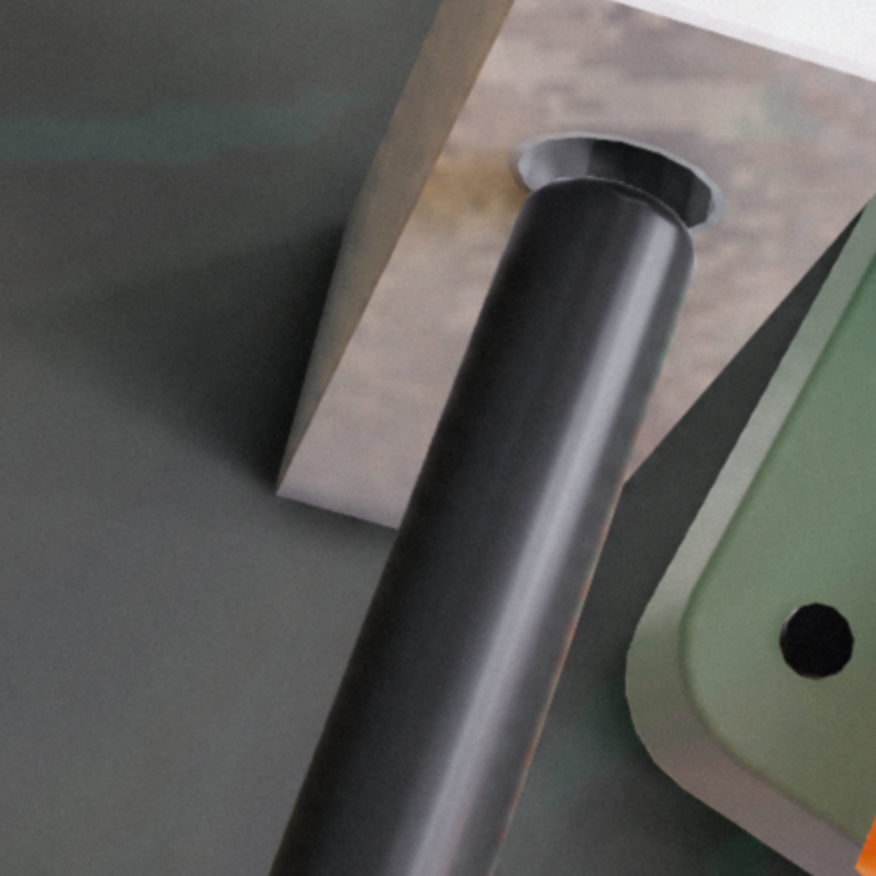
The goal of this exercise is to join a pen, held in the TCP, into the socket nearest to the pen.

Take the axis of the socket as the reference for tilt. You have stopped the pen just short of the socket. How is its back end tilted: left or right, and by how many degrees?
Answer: Left, 5.8°
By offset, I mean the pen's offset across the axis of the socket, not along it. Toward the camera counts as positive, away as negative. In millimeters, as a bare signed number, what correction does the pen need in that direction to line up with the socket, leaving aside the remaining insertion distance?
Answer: 2
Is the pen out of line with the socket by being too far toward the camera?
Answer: No
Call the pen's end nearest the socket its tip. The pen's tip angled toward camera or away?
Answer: away
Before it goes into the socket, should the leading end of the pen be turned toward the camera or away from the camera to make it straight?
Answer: toward
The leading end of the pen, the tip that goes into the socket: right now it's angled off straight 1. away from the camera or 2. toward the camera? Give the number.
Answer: 1
